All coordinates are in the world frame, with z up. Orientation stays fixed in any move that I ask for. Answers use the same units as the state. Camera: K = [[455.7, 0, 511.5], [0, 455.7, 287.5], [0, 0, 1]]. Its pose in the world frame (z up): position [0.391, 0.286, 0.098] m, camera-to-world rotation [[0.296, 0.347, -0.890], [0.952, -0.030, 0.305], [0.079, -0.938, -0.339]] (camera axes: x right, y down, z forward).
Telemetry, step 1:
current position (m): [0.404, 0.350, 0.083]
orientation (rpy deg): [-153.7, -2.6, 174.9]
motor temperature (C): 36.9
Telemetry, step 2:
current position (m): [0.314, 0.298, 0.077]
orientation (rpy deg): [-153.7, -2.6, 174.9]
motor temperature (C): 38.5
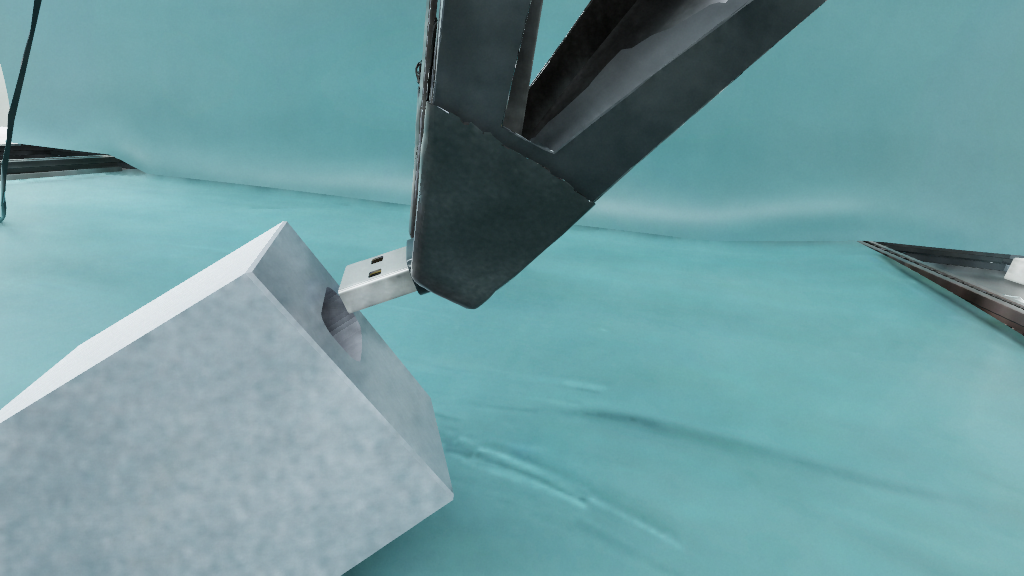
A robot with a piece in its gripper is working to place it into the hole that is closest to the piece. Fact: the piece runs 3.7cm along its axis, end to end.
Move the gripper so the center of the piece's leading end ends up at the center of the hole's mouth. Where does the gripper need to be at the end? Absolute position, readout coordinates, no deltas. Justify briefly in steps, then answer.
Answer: Now at [0.314, 0.298, 0.077]
Move by [0.005, -0.001, -0.004]
x: 0.314 + 0.005 = 0.319
y: 0.298 - 0.001 = 0.297
z: 0.077 - 0.004 = 0.073
So: [0.319, 0.297, 0.073]
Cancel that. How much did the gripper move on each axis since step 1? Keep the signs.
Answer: [-0.090, -0.052, -0.006]
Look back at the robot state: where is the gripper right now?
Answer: [0.314, 0.298, 0.077]
